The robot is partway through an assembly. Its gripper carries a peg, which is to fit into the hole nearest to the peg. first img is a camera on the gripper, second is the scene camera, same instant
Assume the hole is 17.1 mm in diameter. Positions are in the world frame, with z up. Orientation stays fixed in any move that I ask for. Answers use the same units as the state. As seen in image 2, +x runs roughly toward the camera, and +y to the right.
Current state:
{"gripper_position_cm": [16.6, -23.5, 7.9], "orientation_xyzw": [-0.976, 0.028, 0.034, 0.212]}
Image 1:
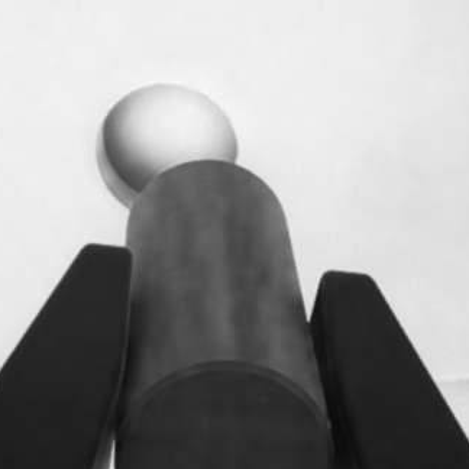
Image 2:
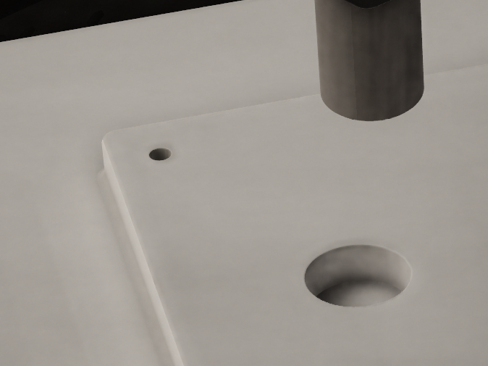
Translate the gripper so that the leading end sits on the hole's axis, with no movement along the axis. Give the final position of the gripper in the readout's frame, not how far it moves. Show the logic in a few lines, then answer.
Now at [16.6, -23.5, 7.9]
Move by [-0.7, -0.4, 0.0]
x: 16.6 - 0.7 = 15.9
y: -23.5 - 0.4 = -23.9
z: 7.9 + 0.0 = 7.9
=> [15.9, -23.9, 7.9]

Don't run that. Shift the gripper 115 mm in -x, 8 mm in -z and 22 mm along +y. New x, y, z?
[5.1, -21.3, 7.1]

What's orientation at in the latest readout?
[-0.976, 0.028, 0.034, 0.212]
